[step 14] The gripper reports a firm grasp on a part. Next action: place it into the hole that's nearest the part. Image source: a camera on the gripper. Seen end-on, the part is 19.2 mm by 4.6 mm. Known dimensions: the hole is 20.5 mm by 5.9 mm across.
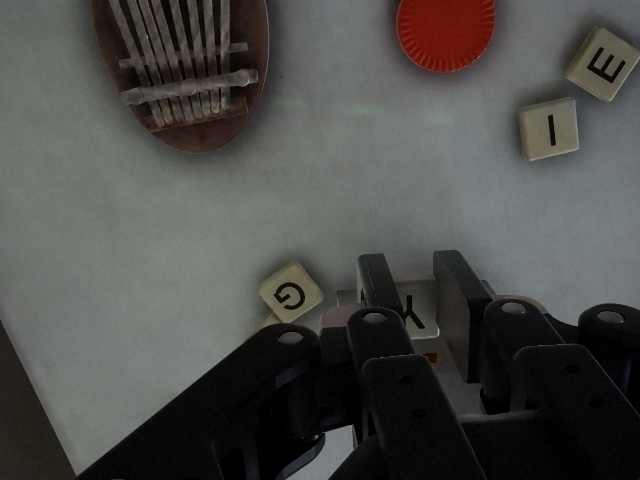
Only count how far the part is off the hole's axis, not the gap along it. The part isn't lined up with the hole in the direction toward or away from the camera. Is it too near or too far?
Too near
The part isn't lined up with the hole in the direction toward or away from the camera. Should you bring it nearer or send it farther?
Farther
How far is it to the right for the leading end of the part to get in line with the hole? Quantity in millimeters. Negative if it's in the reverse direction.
0
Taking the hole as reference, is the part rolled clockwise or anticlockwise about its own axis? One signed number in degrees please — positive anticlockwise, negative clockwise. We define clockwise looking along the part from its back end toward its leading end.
1
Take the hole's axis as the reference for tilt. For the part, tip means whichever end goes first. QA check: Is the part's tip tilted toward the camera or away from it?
The tip is tilted 2° away from the camera.
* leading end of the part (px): [406, 337]
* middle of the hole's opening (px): [405, 359]
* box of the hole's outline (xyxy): [371, 352, 441, 367]
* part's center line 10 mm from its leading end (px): [406, 307]
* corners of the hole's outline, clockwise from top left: [371, 357], [436, 352], [441, 362], [373, 367]
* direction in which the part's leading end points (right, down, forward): [0.04, 0.93, 0.36]
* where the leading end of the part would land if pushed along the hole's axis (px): [406, 364]
